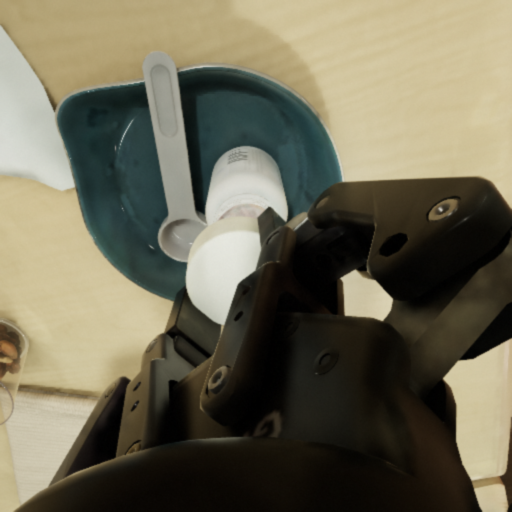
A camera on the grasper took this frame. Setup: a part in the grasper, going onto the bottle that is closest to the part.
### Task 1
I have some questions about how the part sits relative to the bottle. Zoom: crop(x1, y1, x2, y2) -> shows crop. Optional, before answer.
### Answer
crop(140, 150, 390, 400)
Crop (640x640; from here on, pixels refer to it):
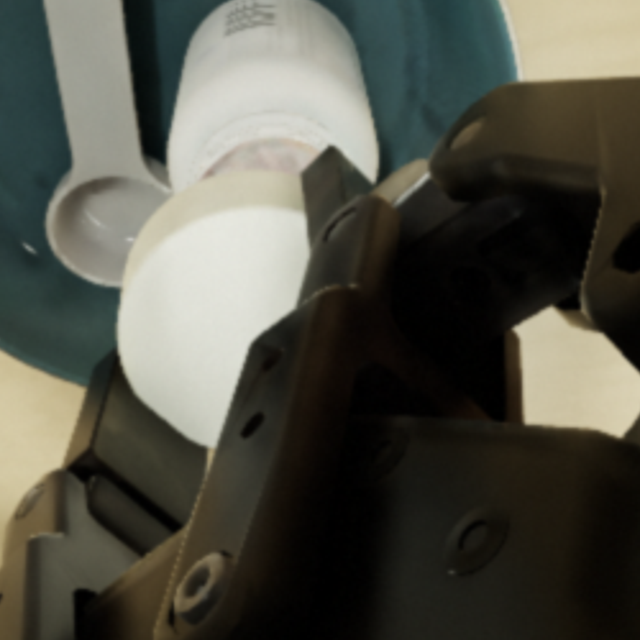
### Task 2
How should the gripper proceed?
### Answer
Tilt the part's tail end 3 degrees left and 7 degrees away from the camera, pivoting on its leading end. Shift the part 3.8 mm right and 12.3 mm away from the camera. Then slide it straight on.
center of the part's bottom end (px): (254, 292)
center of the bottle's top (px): (273, 217)
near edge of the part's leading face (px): (252, 169)
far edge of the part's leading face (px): (255, 403)
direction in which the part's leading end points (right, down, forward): [-0.08, -0.41, 0.91]
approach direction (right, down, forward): [-0.03, -0.52, 0.85]
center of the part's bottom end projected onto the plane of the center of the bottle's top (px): (256, 166)
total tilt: 8 degrees
